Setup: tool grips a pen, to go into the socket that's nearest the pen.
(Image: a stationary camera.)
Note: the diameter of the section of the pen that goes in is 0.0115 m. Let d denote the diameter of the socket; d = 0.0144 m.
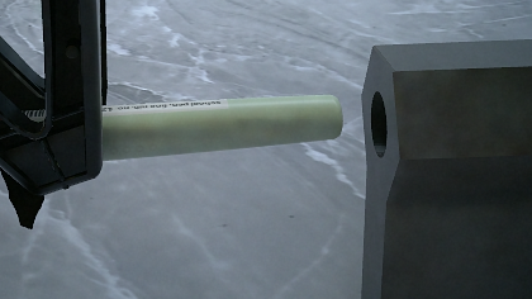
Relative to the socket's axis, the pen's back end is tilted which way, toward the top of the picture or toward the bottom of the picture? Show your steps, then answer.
Leading end at (339, 116)
30 mm back along its center line: (201, 126)
If it were straight, that would be at (201, 121)
The difference has a component of 5.0 px toward the bottom of the picture
At about 4.62 px/mm, that's 5.0 / 4.62 = 1.1 mm
Its back end leans asin(1.1 / 30) = 2° that way, so its leading end points toward the top of the picture
Final answer: down
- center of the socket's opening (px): (378, 124)
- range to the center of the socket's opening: 18.0 cm
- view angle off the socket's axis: 77°
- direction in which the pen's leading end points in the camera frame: [1.00, -0.07, 0.01]
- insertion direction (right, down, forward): [1.00, -0.04, -0.03]
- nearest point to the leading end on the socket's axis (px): (340, 125)
